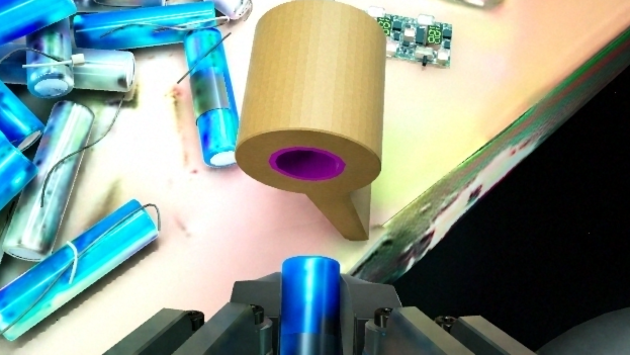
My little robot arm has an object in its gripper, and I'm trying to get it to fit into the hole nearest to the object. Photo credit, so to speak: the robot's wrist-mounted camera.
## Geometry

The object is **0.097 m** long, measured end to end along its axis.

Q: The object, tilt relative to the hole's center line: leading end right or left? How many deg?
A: Left, 4°
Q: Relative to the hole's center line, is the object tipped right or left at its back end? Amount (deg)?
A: Right, 4°
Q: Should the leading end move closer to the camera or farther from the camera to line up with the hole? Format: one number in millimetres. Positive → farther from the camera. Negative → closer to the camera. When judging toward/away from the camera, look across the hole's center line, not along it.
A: 0
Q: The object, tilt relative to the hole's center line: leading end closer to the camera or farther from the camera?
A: Closer
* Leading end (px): (311, 262)
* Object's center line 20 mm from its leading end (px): (309, 330)
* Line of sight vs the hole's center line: 64°
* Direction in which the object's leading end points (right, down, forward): [0.02, -0.87, 0.50]
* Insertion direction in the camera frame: [0.09, -0.83, 0.55]
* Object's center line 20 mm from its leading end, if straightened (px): (304, 329)
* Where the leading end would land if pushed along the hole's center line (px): (319, 166)
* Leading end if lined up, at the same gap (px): (297, 260)
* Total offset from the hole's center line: 4 mm
